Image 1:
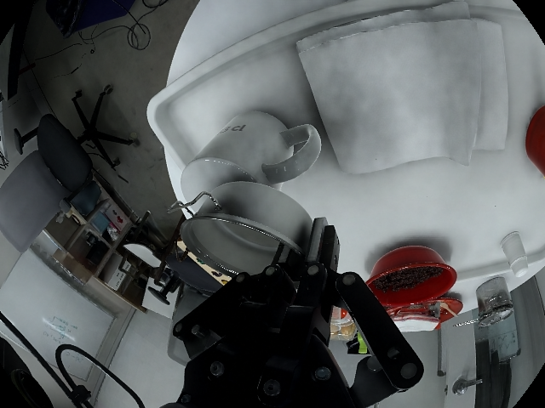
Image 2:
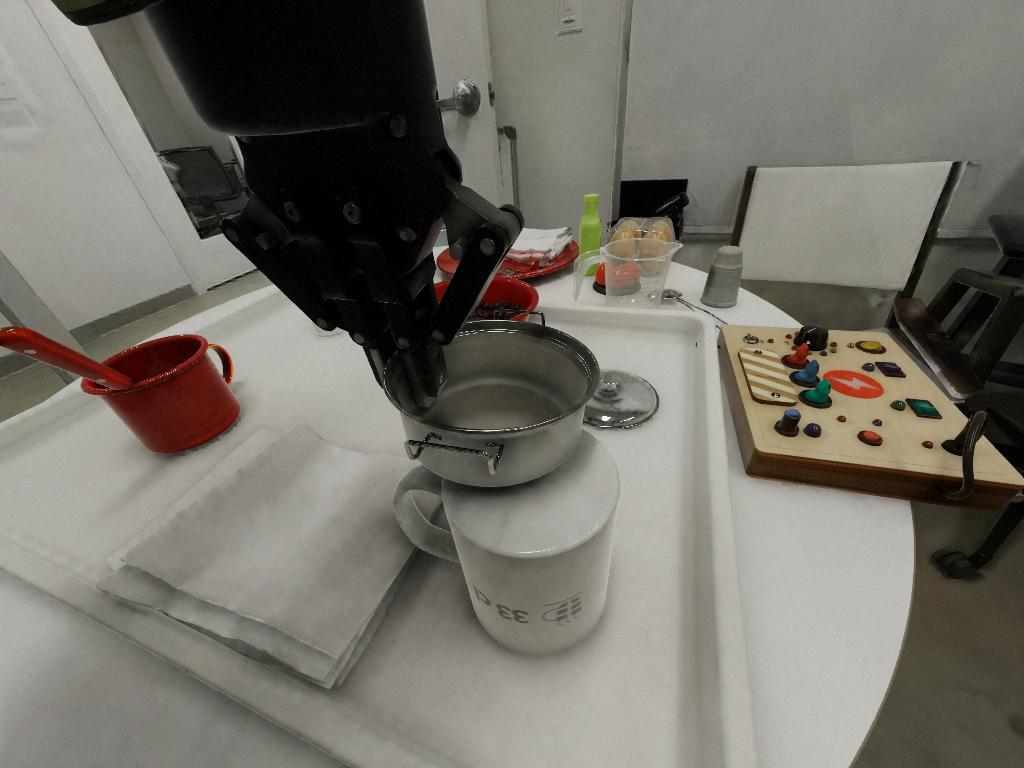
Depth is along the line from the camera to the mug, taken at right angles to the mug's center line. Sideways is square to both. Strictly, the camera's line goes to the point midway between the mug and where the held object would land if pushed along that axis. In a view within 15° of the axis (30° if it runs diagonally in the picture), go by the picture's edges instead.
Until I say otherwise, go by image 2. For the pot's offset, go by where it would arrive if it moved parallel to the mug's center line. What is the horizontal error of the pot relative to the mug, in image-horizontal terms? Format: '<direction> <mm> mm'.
left 14.2 mm
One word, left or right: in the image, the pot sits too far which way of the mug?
left
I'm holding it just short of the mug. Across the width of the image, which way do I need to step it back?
To the right.
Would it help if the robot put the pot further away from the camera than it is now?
No
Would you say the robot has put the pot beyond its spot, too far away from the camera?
Yes
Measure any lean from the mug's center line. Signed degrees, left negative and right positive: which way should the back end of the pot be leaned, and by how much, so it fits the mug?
-5°
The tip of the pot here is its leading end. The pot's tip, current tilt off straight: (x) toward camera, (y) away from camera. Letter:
x
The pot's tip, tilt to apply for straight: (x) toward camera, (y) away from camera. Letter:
y
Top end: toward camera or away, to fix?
toward
